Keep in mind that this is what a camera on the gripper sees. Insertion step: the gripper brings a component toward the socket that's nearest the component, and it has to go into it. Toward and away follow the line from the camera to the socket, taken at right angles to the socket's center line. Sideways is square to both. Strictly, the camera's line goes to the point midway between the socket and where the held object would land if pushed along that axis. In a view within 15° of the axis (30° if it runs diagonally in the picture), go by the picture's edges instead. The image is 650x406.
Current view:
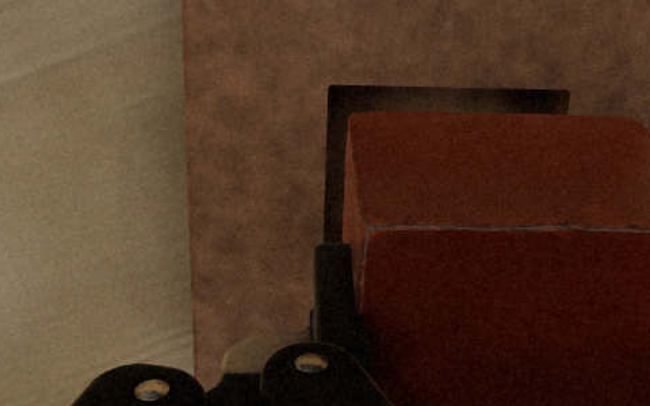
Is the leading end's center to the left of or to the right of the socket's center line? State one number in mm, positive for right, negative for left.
4
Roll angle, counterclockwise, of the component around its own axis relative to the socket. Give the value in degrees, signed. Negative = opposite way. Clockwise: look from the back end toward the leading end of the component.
0
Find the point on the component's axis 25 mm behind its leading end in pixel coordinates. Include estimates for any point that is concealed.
[500, 305]
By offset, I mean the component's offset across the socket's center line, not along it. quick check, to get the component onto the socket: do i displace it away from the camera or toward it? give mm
away from the camera, 3 mm
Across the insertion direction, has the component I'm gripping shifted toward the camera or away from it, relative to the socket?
It has shifted toward the camera.
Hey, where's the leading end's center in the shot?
[476, 242]
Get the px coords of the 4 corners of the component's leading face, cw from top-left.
[346, 109], [635, 114], [590, 358], [336, 355]
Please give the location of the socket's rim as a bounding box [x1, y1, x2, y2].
[321, 84, 570, 308]
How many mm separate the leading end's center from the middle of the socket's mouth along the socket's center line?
38 mm
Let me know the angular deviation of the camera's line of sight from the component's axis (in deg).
26
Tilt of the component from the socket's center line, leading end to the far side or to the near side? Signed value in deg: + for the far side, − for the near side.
-4
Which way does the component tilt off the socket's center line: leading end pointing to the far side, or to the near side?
Near side
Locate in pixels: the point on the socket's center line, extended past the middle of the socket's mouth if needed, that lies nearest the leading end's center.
[461, 266]
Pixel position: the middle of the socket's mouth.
[439, 201]
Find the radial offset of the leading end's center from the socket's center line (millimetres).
5
